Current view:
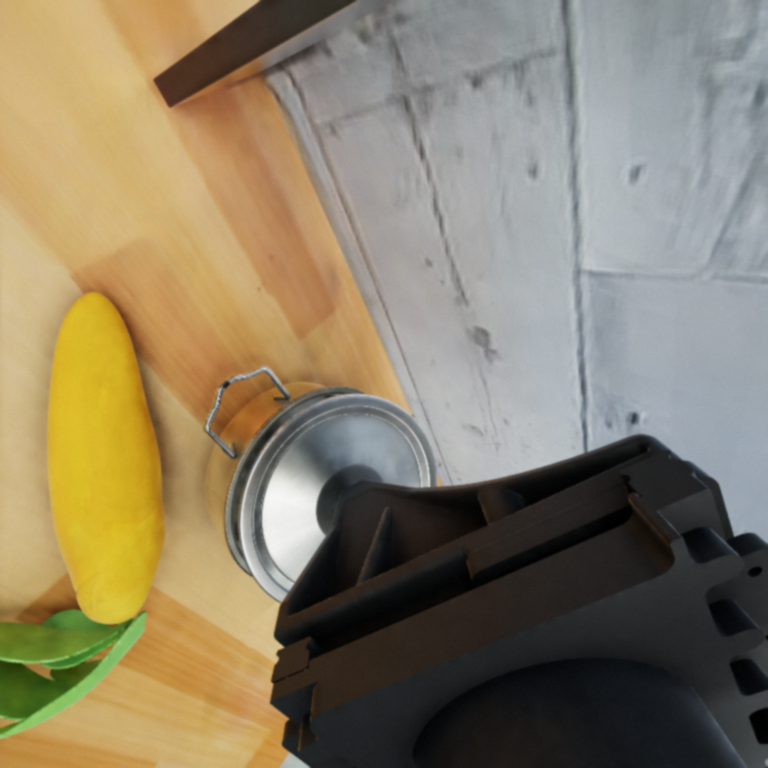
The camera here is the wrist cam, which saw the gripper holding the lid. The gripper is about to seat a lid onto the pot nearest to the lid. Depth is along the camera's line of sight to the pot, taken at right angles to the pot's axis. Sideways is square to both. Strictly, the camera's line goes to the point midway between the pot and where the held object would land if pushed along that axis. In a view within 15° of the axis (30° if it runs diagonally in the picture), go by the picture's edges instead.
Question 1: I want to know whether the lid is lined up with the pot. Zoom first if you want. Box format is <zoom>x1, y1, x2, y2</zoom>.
<zoom>150, 320, 550, 720</zoom>
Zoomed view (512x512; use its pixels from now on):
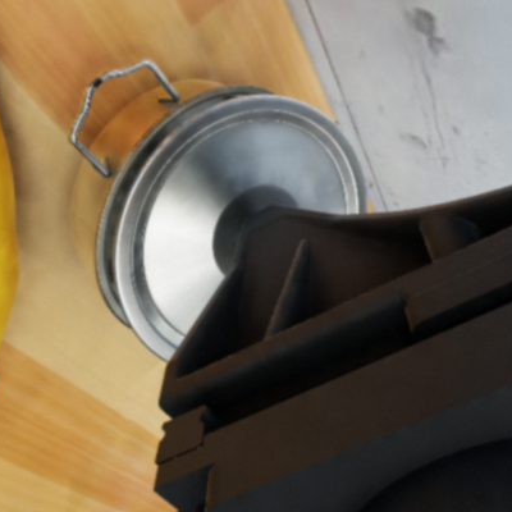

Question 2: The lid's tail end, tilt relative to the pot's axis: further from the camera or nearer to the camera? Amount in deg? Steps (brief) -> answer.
If it were straight, the lid would be seen about 51° from end-on
It's seen about 34° from end-on
Its tail end leans 51 - 34 = 17° nearer to the camera, so its leading end points further from the camera
So: Nearer, 17°
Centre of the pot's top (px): [222, 211]
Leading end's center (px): [255, 231]
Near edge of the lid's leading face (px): [144, 160]
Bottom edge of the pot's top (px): [144, 336]
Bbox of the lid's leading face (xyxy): [111, 94, 363, 370]
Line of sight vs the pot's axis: 47°
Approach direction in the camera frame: [-0.72, -0.22, 0.66]
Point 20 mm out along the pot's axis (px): [257, 233]
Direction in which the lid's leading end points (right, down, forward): [-0.53, -0.07, 0.85]
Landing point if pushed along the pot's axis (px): [224, 212]
